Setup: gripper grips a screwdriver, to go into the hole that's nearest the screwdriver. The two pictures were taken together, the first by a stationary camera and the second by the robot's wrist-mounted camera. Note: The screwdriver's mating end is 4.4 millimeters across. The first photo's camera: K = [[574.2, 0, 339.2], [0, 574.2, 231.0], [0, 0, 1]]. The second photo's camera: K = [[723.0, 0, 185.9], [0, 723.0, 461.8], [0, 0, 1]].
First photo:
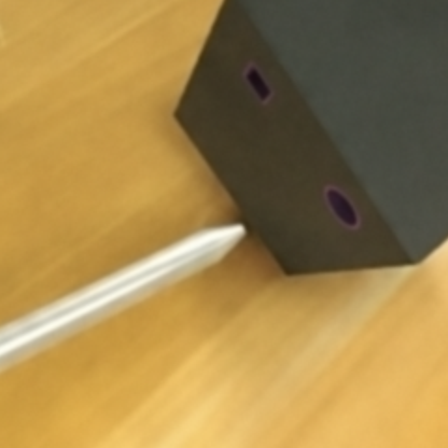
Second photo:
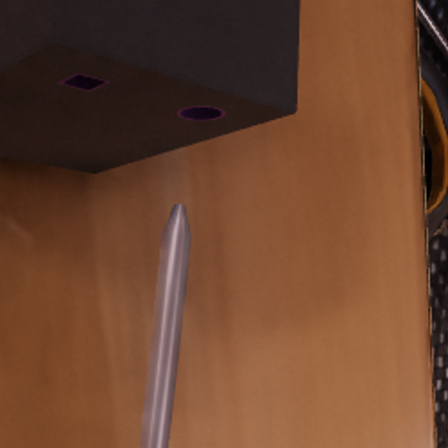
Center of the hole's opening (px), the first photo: (341, 207)
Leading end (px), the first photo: (242, 229)
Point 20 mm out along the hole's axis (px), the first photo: (228, 293)
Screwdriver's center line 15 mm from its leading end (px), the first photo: (131, 284)
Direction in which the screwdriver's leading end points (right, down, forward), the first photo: [0.80, -0.43, 0.41]
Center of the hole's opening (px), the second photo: (201, 113)
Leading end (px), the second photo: (179, 205)
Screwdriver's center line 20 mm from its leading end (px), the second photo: (165, 341)
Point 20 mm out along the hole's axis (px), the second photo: (199, 251)
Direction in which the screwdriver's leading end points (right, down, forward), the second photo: [0.11, -0.99, -0.06]
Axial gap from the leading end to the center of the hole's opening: 14.1 mm
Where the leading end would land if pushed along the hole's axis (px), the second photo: (180, 102)
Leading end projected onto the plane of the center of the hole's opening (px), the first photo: (324, 171)
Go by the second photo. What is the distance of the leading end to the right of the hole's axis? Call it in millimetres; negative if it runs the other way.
-3.1
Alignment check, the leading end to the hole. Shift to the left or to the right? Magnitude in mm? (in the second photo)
3.1 mm right
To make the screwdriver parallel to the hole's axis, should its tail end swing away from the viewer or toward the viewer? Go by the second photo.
Away
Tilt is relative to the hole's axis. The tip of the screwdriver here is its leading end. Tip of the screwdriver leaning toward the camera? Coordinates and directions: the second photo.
No
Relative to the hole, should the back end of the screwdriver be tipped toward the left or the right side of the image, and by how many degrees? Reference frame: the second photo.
Toward the right side, 6 degrees
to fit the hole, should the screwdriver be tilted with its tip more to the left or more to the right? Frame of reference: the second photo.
left
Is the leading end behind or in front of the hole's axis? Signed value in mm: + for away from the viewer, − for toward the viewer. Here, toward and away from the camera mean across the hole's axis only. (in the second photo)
-5.3
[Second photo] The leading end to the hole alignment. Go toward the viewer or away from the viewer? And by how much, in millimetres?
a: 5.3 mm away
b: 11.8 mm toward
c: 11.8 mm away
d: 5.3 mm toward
a
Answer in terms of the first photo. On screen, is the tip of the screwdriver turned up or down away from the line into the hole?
down
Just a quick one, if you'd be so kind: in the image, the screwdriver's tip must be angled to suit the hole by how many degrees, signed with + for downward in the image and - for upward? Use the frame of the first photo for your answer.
-9°
